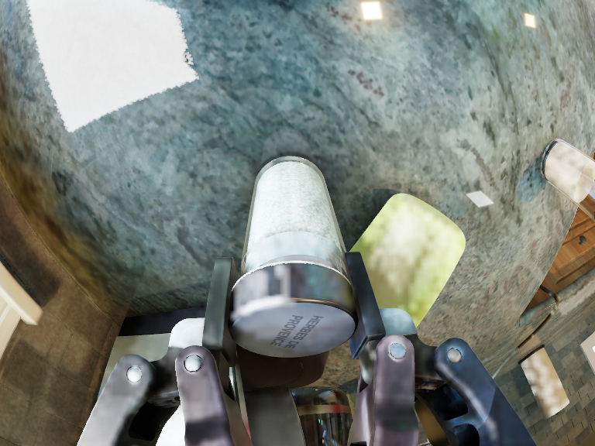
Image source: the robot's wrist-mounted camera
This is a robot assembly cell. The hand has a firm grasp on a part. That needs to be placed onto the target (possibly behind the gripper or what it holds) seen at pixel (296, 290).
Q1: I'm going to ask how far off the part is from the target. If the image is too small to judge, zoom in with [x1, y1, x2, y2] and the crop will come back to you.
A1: [180, 190, 390, 400]
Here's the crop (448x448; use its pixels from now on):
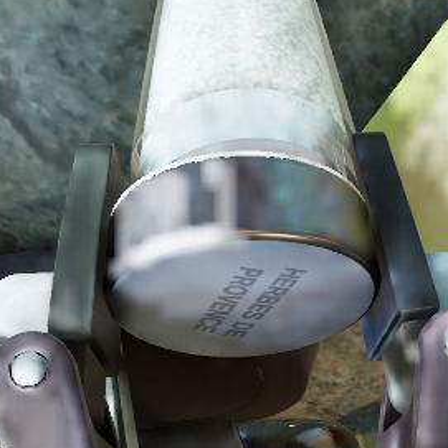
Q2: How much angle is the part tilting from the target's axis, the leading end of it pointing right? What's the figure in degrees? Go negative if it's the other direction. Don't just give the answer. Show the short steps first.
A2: Leading end at (239, 235)
10 mm back along its center line: (241, 285)
If it were straight, that would be at (241, 284)
The difference has a component of 0.5 px left
At about 6.22 px/mm, that's 0.5 / 6.22 = 0.1 mm
Its tail end leans asin(0.1 / 10) = 1° that way, so its leading end points right
=> +1
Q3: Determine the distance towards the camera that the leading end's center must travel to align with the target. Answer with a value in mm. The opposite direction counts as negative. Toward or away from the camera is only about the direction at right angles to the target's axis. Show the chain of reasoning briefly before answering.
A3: Leading end at (239, 235), target at (249, 215)
Gap along the axis ≈ 4.3 mm
Pushed straight on, it lands at (238, 216)
Its miss has a component of 0.6 px away from the camera
Scale that way ≈ 3.48 px/mm
Offset = 0.6 / 3.48 = 0.2 mm
=> +0.2
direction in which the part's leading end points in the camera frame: [-0.05, -0.63, 0.77]
